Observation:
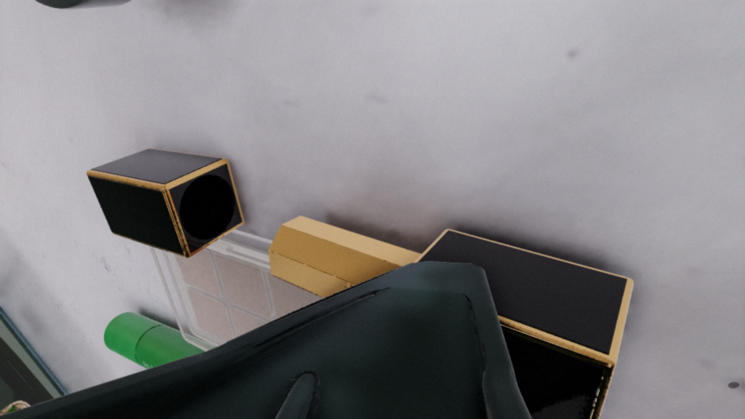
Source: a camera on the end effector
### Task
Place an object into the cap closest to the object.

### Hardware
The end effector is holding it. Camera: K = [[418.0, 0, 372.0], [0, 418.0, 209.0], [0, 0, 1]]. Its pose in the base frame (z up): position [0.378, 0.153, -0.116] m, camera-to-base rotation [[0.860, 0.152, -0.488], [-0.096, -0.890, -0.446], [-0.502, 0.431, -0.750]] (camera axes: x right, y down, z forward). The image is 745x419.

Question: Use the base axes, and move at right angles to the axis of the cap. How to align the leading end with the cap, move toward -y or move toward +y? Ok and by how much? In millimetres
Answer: 6.0 mm +y
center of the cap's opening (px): (208, 207)
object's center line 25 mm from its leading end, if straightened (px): (379, 271)
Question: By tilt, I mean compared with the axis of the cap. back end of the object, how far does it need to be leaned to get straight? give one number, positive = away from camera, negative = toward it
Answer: +2°
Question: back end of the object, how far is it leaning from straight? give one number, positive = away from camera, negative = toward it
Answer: -2°
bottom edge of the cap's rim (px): (199, 239)
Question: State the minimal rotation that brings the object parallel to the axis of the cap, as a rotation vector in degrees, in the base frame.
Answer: [0, 4, 3]
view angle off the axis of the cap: 40°
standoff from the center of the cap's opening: 31.1 mm
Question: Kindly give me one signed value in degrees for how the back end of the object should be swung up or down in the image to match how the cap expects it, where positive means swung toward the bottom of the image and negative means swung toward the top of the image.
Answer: -5°
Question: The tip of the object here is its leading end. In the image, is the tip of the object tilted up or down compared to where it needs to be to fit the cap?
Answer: up
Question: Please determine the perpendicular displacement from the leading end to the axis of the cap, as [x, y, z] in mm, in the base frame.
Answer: [0.0, 6.0, -1.2]
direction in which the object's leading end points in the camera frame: [-0.82, -0.23, 0.52]
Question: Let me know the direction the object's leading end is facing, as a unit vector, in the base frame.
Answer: [-1.00, 0.05, -0.07]
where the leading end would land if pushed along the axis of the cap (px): (211, 227)
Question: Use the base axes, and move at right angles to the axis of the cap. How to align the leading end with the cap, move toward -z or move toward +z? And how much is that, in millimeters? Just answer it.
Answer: 1.2 mm -z
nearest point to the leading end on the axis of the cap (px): (292, 226)
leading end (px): (293, 248)
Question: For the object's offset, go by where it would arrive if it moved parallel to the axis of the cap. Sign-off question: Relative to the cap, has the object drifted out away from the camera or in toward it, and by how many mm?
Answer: Out away from the camera, 2.7 mm
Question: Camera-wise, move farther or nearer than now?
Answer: Nearer
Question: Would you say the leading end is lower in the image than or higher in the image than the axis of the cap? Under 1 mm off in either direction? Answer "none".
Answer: lower
